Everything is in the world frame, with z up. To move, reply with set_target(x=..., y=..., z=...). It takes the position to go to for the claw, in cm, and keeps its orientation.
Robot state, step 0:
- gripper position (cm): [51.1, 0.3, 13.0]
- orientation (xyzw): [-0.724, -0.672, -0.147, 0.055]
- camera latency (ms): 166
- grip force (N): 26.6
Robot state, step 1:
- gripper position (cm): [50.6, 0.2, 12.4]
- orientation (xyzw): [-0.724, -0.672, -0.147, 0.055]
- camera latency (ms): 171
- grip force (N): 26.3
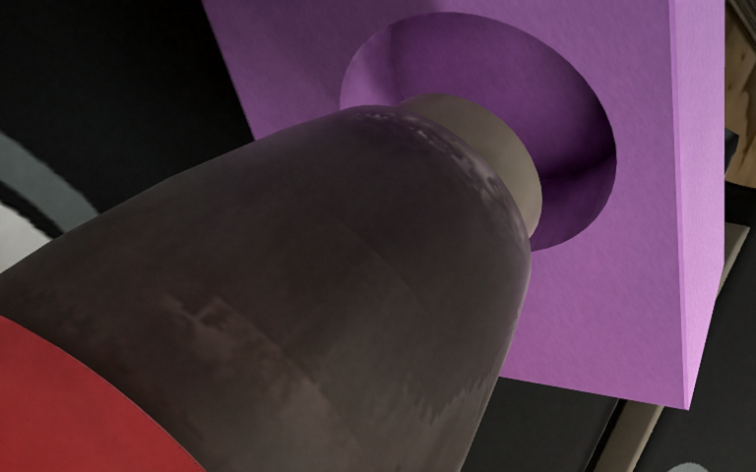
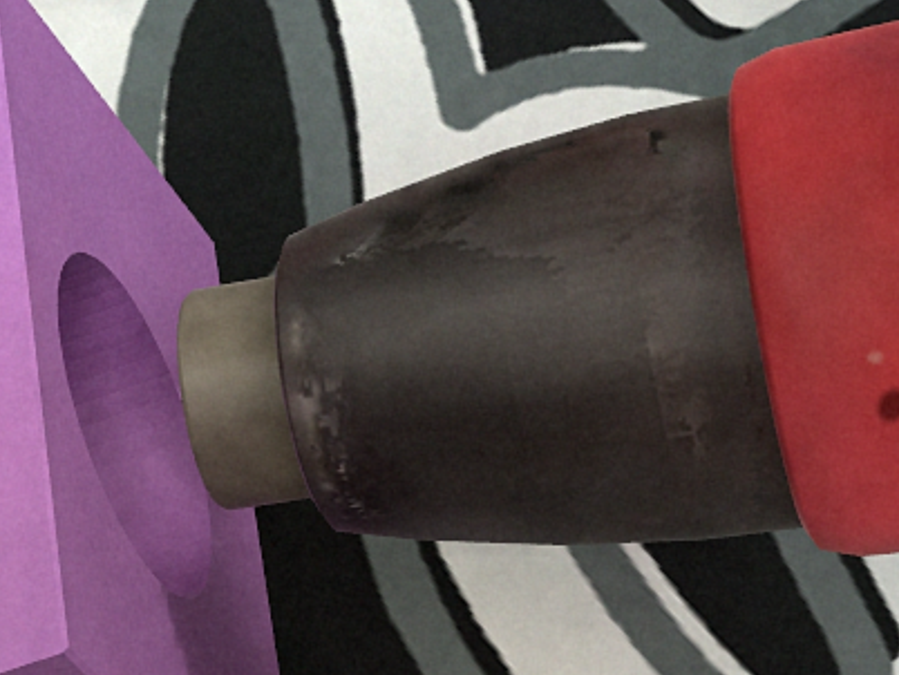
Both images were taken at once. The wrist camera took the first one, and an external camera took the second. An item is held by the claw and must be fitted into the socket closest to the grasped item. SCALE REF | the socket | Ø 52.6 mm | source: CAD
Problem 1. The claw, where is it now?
[50.6, 0.2, 12.4]
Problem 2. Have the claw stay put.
set_target(x=50.6, y=0.2, z=12.4)
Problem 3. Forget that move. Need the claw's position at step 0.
[51.1, 0.3, 13.0]
